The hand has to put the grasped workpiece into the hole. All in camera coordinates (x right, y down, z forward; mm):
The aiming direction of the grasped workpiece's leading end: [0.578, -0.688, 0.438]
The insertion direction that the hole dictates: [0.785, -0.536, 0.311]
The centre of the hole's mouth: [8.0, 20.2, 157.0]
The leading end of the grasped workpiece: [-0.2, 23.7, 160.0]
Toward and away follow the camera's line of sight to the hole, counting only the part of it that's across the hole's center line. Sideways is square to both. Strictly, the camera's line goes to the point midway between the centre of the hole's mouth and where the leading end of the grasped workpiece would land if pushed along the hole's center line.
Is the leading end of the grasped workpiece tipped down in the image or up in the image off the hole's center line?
Up

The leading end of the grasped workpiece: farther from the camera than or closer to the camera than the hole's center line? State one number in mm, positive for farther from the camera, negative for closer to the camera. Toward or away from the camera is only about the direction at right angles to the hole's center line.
5

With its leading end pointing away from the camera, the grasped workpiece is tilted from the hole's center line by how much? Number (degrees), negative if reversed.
7

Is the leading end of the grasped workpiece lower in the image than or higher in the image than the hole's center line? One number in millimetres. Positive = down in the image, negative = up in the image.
-3
